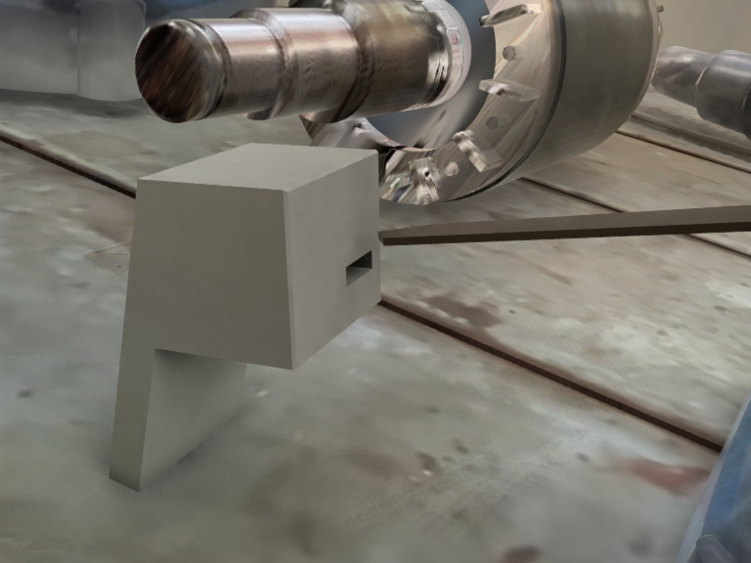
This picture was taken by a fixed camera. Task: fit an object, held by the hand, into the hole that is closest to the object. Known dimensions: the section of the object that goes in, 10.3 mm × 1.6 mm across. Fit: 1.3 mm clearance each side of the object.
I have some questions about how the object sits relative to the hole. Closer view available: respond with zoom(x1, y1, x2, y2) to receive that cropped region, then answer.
zoom(280, 90, 550, 360)
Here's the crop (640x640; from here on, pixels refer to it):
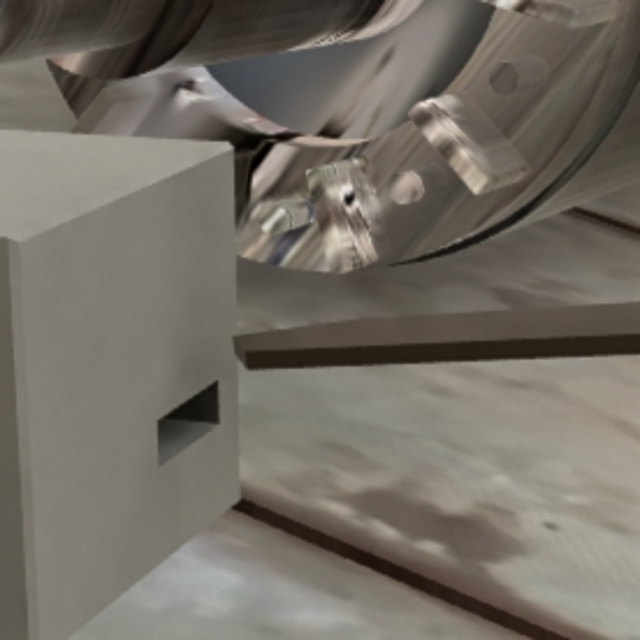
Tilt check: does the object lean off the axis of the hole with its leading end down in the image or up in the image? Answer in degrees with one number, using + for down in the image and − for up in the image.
7
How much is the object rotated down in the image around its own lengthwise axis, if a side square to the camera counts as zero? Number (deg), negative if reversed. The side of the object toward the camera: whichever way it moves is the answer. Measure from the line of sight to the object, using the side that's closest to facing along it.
13
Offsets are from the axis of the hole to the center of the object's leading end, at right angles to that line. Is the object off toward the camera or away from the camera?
toward the camera
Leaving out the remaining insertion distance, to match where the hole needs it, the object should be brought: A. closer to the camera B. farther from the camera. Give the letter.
B
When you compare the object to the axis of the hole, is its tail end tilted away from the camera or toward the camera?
Toward
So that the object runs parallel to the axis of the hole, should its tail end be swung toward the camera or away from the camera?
Away
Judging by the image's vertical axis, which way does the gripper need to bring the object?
Down
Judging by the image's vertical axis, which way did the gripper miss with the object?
Up
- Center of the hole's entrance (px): (189,422)
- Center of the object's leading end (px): (229,347)
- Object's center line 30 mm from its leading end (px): (577,329)
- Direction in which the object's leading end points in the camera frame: [-0.89, 0.02, 0.45]
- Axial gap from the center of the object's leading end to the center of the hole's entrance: 4.2 mm
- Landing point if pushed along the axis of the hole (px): (183,343)
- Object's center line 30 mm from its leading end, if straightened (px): (584,381)
